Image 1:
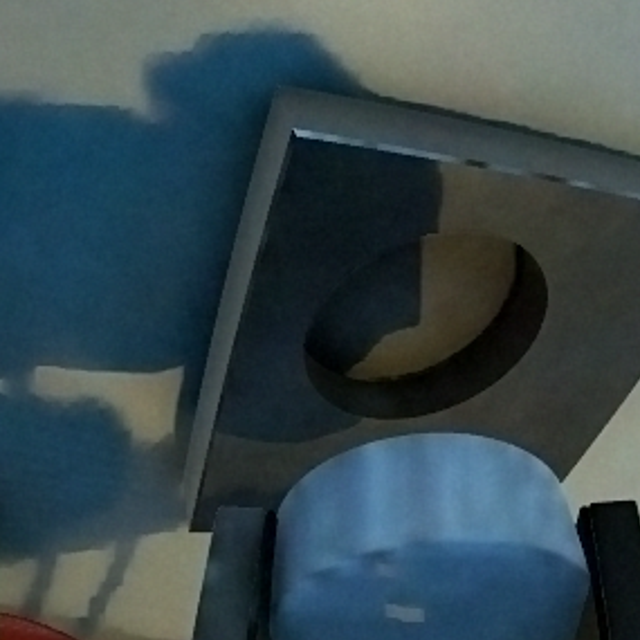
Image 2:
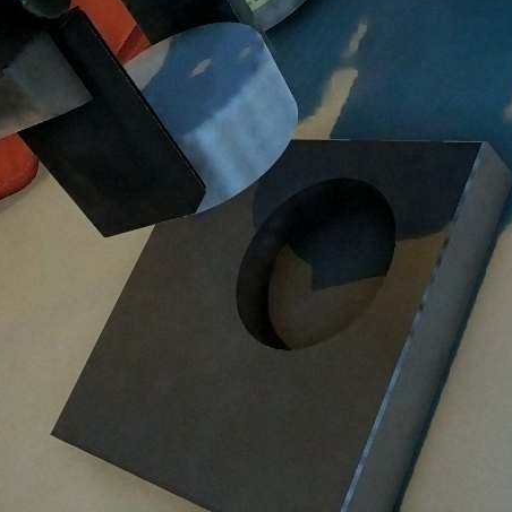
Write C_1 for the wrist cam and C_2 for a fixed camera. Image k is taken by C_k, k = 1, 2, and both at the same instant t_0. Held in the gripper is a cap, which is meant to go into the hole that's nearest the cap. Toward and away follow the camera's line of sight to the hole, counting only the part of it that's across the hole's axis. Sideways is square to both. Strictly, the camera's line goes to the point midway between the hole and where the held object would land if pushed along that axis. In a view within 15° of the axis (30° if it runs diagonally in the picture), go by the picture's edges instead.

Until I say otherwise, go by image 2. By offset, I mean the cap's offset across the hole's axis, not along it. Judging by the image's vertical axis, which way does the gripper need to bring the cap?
Down
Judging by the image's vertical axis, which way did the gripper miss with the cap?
Up
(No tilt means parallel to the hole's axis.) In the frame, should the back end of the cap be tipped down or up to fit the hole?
down
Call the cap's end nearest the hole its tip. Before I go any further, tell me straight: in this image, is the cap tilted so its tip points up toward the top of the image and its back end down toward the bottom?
No
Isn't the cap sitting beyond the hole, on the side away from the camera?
Yes
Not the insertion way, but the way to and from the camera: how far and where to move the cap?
11.6 mm closer to the camera
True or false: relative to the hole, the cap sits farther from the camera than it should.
True
